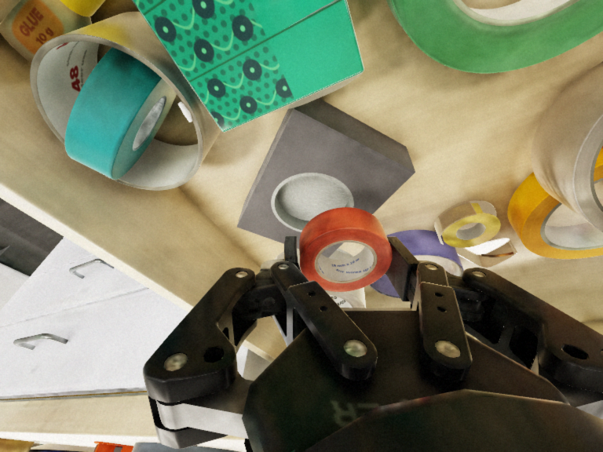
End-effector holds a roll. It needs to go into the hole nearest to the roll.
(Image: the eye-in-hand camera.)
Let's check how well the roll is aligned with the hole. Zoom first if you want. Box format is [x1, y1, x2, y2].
[220, 100, 450, 330]
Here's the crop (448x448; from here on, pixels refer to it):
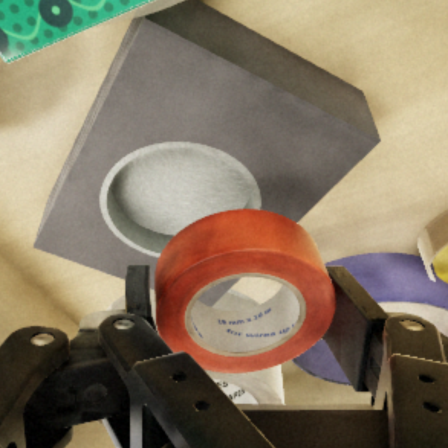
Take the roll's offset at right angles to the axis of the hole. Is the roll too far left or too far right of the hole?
right
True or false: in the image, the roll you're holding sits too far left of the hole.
False
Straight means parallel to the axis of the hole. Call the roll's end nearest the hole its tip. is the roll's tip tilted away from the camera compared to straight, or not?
yes
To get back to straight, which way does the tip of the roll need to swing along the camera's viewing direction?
Toward the camera
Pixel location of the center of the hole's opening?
(179, 207)
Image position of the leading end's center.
(236, 275)
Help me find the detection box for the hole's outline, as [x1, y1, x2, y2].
[106, 147, 254, 256]
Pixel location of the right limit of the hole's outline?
(254, 207)
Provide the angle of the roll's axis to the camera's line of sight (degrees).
42.8°
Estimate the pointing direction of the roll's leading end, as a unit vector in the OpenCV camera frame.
[-0.01, -0.63, 0.78]
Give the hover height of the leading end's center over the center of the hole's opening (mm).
32.2 mm
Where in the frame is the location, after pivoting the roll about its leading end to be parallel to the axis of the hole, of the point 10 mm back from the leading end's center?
(237, 300)
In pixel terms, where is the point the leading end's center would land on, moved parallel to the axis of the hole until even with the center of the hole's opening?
(233, 207)
